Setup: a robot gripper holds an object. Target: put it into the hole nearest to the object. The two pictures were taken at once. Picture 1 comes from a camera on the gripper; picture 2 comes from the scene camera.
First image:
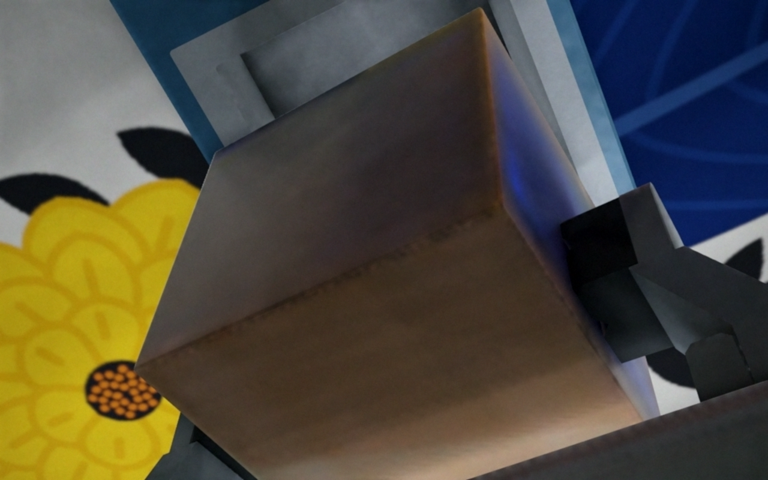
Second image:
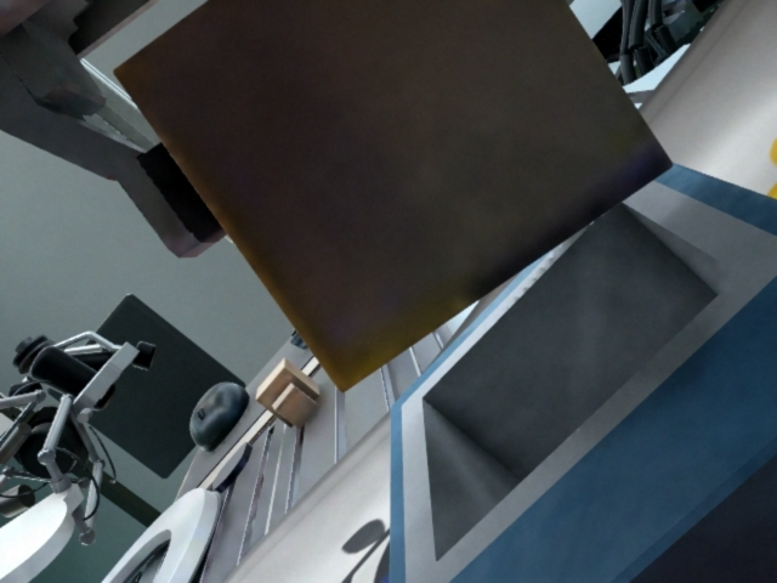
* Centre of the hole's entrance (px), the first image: (408, 130)
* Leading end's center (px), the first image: (419, 196)
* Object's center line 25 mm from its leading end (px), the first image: (417, 278)
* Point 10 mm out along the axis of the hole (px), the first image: (413, 144)
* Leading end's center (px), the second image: (484, 269)
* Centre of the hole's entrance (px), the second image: (540, 351)
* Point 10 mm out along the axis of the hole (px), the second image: (500, 315)
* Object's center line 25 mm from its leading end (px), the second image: (406, 156)
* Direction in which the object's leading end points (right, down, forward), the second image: [0.57, 0.82, 0.07]
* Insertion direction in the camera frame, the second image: [0.75, 0.64, 0.18]
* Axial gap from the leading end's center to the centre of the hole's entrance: 15.7 mm
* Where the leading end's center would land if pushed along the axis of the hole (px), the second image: (544, 323)
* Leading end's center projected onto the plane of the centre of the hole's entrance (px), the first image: (410, 169)
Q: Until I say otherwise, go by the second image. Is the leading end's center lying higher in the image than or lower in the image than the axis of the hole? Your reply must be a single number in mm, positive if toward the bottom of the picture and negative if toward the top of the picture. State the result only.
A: -4.3
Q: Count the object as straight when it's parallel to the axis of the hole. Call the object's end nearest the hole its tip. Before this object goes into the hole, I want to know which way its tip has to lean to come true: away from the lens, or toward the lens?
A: Away from the lens
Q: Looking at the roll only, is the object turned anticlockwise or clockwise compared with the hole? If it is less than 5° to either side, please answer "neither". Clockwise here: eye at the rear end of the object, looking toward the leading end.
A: Anticlockwise
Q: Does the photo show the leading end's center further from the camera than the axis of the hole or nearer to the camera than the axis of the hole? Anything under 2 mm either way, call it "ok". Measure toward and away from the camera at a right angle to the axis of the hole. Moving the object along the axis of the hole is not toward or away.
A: Further
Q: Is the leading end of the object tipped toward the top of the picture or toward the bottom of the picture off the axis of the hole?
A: Down
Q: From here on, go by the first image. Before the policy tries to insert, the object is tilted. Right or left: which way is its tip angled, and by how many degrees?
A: Right, 12 degrees
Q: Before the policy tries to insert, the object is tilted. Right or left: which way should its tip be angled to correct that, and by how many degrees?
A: Left, 12 degrees
